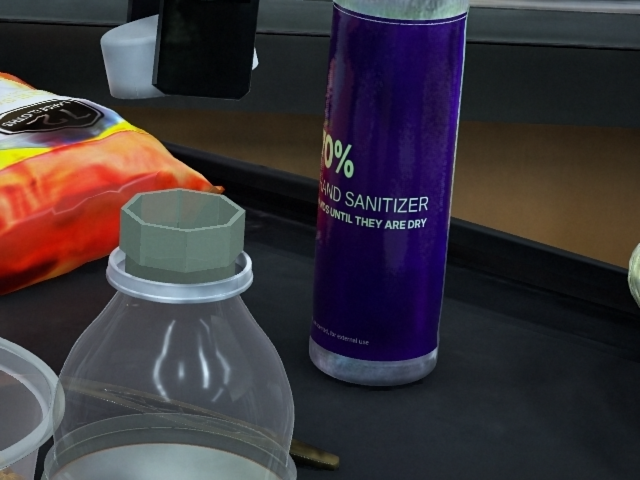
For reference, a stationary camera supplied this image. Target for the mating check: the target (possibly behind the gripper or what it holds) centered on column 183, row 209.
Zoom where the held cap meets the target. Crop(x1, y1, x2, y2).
crop(0, 0, 320, 320)
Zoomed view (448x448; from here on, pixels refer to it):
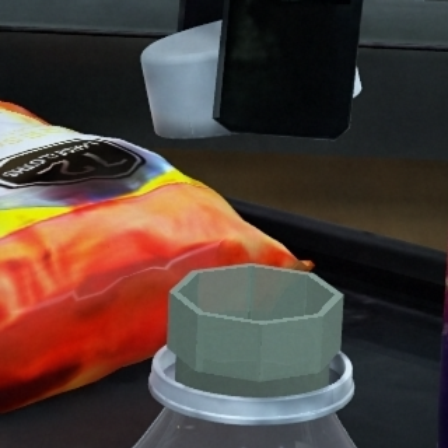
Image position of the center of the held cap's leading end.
(258, 111)
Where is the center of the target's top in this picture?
(257, 292)
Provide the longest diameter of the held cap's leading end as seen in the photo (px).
211 px
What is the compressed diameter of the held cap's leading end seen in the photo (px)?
36 px
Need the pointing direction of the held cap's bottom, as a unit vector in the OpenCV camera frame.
[0.20, 0.95, 0.25]
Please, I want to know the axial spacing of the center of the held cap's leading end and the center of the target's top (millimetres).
32.1 mm
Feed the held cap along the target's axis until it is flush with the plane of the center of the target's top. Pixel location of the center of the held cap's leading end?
(250, 295)
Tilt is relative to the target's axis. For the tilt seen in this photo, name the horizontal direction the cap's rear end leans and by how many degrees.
Left, 15°
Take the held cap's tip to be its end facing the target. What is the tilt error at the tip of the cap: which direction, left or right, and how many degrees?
Right, 15°
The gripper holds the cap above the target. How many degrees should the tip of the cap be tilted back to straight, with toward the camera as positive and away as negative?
-7°
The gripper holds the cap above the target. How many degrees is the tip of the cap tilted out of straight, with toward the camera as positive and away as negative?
+7°
